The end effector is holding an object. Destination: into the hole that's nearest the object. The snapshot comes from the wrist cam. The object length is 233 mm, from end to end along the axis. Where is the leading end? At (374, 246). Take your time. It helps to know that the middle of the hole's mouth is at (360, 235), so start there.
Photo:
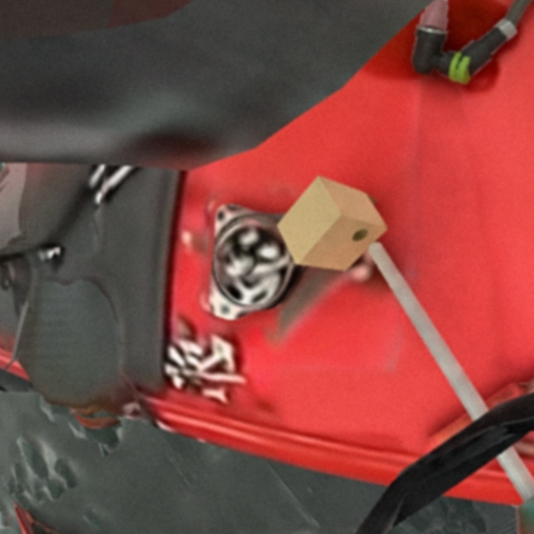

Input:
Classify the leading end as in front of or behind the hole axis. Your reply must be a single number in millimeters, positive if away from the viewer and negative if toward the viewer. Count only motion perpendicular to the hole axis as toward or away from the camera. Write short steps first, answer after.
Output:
Leading end at (374, 246), hole at (360, 235)
Gap along the axis ≈ 9.7 mm
Pushed straight in, it lands at (365, 232)
Its miss has a component of 0.1 px toward the viewer
Scale that way ≈ 1.06 px/mm
Offset = 0.1 / 1.06 = 0.1 mm
Answer: -0.1
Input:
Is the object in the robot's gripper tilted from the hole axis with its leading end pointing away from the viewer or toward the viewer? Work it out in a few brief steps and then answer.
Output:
If it were straight, the object would be seen about 61° from end-on
It's seen about 46° from end-on
Its rear end leans 61 - 46 = 15° toward the viewer, so its leading end points away from the viewer
Answer: away
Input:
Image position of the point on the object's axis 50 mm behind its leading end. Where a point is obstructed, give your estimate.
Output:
(420, 321)
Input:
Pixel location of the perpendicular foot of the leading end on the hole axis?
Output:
(369, 250)
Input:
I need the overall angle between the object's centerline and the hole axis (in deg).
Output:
15°
